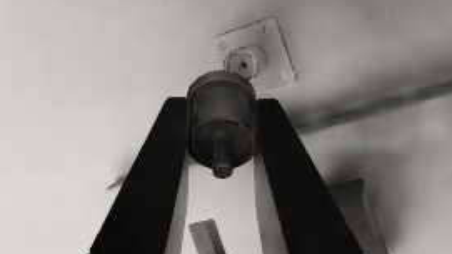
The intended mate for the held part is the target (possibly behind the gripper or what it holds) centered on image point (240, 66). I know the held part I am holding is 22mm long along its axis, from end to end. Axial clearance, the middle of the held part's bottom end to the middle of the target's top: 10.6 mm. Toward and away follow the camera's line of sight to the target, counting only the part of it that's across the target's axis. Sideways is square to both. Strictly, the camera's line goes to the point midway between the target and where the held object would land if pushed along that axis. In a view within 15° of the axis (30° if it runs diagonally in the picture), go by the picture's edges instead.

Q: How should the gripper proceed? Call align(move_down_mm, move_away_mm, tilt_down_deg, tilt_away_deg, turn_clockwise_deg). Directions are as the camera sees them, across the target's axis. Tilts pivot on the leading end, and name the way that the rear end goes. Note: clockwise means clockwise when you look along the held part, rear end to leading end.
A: align(-3.8, -4.3, -31, -2, 0)
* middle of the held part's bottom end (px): [221, 97]
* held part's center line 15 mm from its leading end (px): [222, 145]
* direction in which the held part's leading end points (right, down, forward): [0.00, -0.57, 0.82]
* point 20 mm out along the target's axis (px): [216, 78]
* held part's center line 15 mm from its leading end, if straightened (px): [200, 111]
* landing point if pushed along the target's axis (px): [233, 90]
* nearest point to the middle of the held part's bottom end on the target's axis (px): [228, 72]
